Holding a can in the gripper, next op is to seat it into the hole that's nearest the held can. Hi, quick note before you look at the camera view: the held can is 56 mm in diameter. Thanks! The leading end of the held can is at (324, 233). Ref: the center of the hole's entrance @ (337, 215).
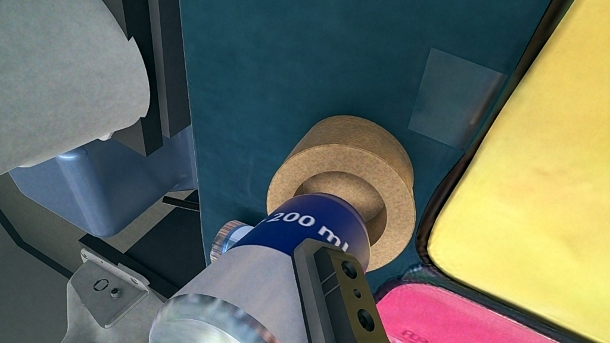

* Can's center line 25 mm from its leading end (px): (308, 256)
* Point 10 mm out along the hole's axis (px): (335, 224)
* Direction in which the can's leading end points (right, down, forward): [0.38, -0.28, 0.88]
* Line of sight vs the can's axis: 34 deg
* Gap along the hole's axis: 14 mm
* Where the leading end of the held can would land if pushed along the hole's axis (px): (328, 220)
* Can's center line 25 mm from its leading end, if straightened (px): (316, 262)
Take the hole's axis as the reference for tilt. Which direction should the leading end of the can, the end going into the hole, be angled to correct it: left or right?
left
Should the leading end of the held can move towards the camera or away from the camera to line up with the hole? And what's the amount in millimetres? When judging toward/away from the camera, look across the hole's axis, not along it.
5 mm towards
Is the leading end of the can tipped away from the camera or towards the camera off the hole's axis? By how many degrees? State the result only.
4 deg away
